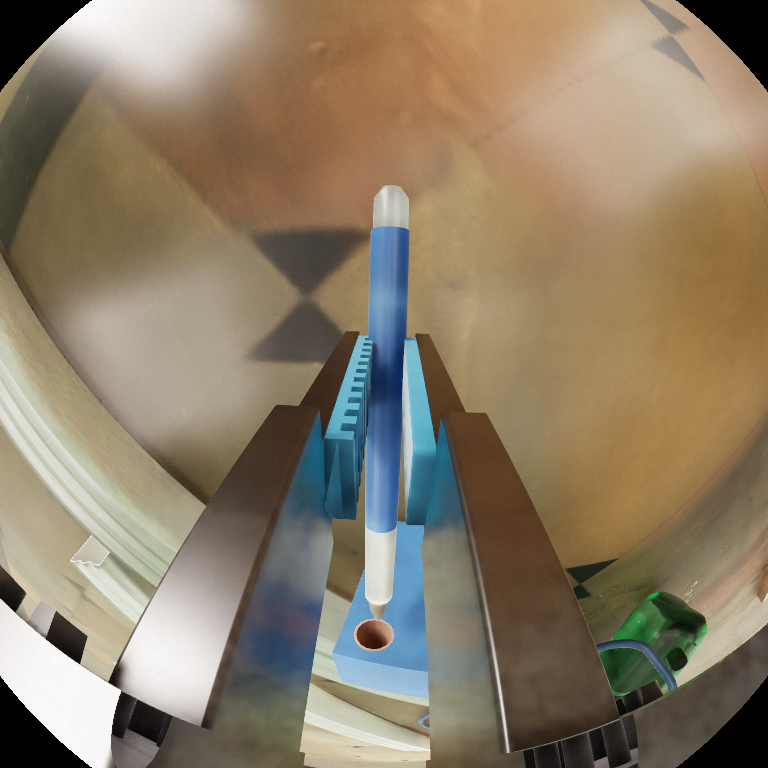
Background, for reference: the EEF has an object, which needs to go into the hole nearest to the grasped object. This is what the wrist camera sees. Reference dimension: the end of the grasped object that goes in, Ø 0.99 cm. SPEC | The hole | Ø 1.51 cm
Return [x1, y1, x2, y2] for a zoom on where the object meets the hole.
[310, 550, 430, 670]
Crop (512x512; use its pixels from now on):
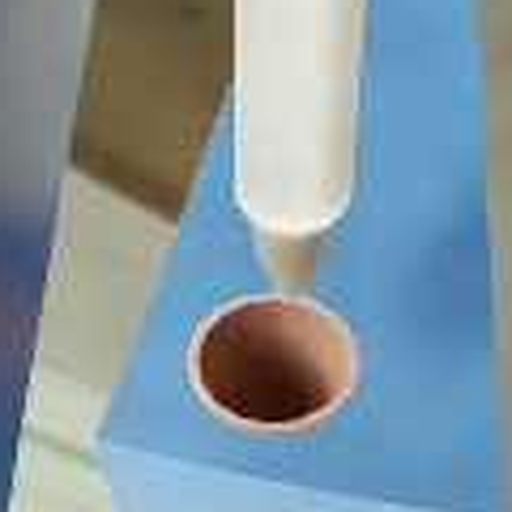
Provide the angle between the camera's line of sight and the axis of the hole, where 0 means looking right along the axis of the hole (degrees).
26
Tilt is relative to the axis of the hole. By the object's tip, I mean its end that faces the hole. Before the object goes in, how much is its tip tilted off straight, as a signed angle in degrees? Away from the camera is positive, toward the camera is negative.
-8°
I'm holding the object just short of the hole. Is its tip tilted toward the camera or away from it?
Toward the camera.
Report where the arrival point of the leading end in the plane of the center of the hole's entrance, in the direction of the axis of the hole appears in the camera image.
(292, 359)
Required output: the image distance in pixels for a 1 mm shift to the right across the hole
10.0
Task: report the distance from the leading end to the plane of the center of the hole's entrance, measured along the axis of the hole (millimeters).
13.8
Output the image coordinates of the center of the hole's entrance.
(273, 360)
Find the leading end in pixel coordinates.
(289, 299)
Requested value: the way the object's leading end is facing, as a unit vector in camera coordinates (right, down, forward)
[-0.03, 0.97, 0.22]
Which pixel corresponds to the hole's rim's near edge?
(276, 424)
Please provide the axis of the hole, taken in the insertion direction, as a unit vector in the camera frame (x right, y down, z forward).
[0.01, 0.93, 0.36]
